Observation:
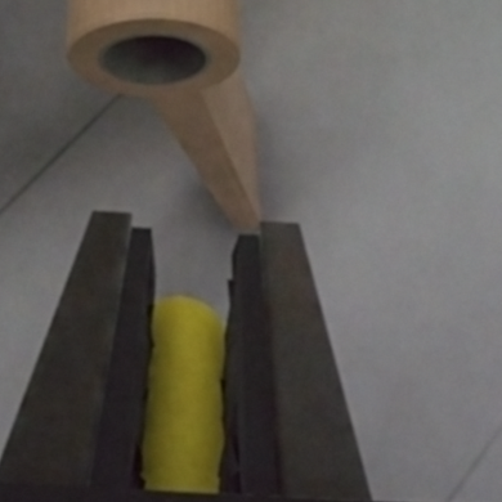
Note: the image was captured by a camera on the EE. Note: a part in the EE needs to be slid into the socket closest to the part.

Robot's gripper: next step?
Tilt the part's back end 8° farther from the camera, pivoting on its leading end. Move the part 2.4 mm left and 1.6 mm farther from the camera. Then push it straight in.
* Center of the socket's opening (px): [154, 60]
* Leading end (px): [177, 300]
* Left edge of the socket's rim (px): [102, 60]
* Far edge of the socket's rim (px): [155, 83]
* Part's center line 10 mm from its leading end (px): [179, 390]
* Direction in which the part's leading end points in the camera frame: [-0.04, -0.85, 0.53]

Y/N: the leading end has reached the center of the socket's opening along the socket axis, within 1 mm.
No
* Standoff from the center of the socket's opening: 30.1 mm
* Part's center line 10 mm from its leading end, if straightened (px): [178, 394]
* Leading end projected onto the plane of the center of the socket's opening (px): [174, 54]
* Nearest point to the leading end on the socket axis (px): [155, 304]
